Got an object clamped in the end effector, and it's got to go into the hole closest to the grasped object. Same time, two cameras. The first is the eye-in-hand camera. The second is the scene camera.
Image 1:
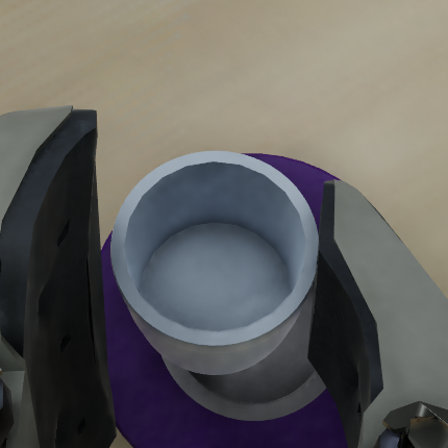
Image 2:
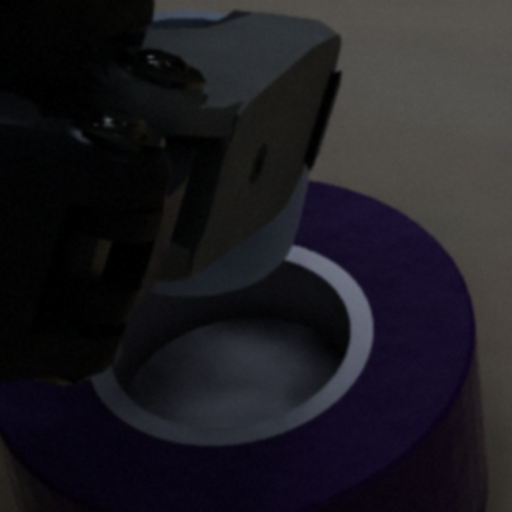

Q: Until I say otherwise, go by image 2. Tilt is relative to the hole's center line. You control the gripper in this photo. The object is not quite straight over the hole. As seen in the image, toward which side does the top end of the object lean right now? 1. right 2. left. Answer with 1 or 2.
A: 1
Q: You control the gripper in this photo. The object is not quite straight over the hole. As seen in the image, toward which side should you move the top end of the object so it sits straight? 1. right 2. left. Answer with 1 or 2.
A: 2
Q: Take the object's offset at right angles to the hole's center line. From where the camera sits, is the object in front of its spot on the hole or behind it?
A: behind
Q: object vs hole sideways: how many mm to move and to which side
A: 3 mm, right
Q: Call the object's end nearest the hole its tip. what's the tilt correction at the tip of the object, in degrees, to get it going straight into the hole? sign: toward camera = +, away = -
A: -9°
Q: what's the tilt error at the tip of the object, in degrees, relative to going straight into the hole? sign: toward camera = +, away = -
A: +9°
